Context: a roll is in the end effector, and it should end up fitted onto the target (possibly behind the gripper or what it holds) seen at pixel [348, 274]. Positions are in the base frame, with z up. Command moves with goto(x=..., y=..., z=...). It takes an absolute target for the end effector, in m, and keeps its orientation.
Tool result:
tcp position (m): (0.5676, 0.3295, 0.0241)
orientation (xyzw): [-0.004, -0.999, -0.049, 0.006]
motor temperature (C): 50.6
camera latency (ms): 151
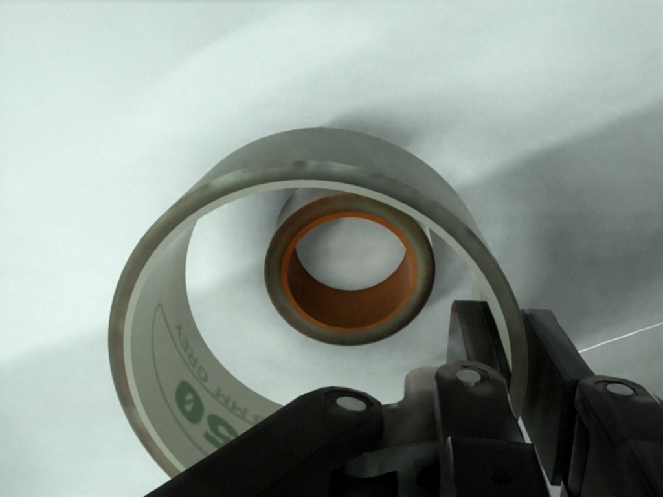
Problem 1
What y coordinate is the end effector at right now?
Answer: 0.3295 m

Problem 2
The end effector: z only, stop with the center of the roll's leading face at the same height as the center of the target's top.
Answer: goto(x=0.5676, y=0.3295, z=0.0146)
